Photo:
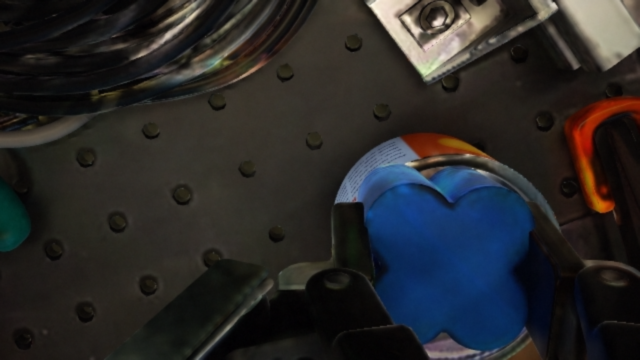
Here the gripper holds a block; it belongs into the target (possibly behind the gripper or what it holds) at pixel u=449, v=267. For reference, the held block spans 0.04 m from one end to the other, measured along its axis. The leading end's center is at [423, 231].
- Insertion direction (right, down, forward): [-0.01, -0.18, 0.98]
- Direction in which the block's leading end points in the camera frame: [0.01, -0.13, 0.99]
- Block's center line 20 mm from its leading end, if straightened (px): [436, 252]
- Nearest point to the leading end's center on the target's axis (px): [452, 271]
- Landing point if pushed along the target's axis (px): [421, 228]
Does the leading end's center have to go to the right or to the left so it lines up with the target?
Right
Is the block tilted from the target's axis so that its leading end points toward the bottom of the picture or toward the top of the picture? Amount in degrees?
3° down
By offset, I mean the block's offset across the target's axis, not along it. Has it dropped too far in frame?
No
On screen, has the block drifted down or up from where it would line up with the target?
Up
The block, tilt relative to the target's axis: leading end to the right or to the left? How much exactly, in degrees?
1° right
